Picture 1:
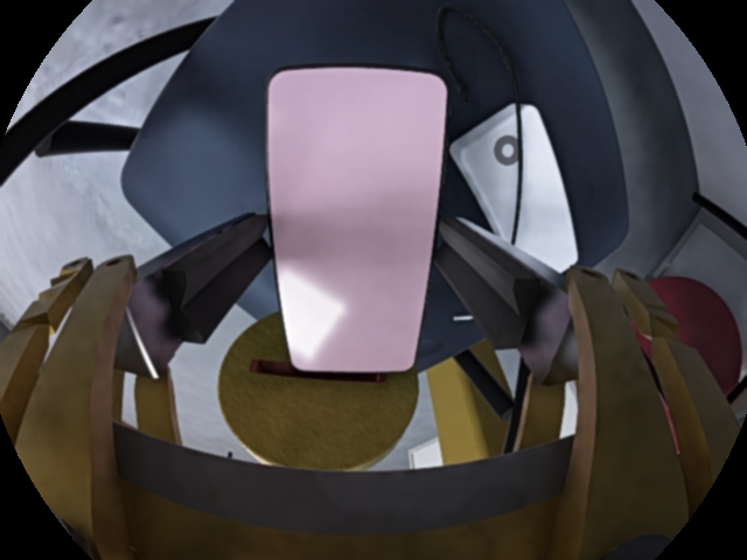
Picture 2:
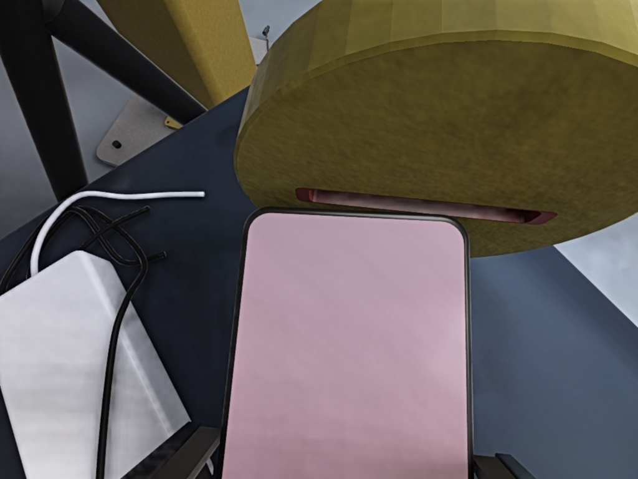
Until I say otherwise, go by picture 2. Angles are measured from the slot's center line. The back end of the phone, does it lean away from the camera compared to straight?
Yes
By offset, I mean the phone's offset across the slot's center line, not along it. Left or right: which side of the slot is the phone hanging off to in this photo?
left
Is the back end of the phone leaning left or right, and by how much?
Right, 2°
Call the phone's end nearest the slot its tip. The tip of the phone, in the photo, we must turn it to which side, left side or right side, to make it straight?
right
